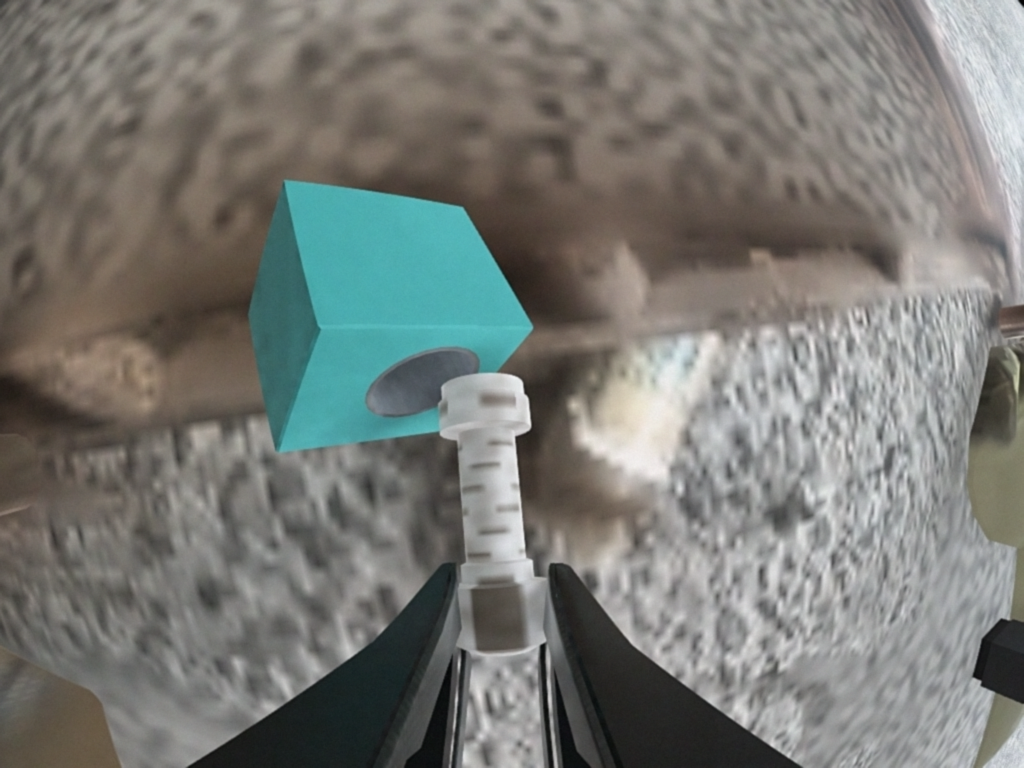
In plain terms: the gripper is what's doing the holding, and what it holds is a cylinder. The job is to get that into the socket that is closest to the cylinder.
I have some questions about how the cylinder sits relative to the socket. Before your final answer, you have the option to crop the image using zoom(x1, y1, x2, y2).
zoom(300, 230, 820, 750)
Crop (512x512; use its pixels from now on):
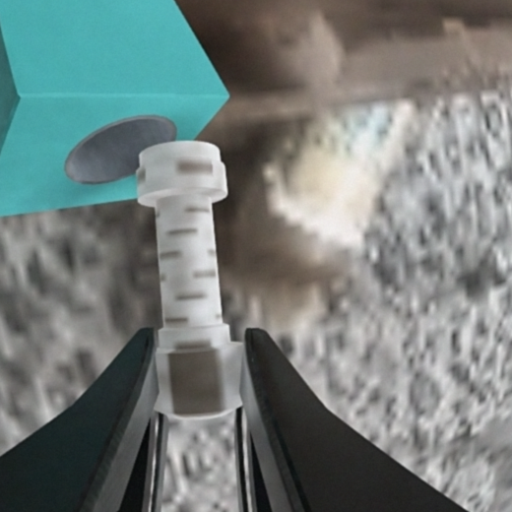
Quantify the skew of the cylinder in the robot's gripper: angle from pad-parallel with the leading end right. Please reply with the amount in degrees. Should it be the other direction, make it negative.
-4.7
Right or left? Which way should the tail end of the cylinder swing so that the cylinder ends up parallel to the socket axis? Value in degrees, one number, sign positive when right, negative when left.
20.2
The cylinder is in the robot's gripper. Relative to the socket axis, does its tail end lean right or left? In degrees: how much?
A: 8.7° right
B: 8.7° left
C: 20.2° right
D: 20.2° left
D
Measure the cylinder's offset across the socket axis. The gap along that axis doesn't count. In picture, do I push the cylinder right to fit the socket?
No
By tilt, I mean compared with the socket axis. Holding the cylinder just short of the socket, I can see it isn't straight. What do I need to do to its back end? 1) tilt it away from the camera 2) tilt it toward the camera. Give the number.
2
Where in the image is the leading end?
[179, 152]
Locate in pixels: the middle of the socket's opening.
[121, 152]
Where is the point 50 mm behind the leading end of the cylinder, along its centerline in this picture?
[199, 393]
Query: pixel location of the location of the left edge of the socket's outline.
[73, 174]
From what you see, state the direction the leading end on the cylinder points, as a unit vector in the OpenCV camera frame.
[-0.09, -0.95, 0.31]
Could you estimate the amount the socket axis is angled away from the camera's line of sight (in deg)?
62.5°
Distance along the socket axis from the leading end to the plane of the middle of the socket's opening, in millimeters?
5 mm
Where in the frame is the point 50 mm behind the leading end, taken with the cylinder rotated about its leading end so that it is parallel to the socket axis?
[288, 372]
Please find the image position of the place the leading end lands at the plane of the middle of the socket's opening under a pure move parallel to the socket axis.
[169, 133]
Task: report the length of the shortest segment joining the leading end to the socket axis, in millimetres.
11 mm
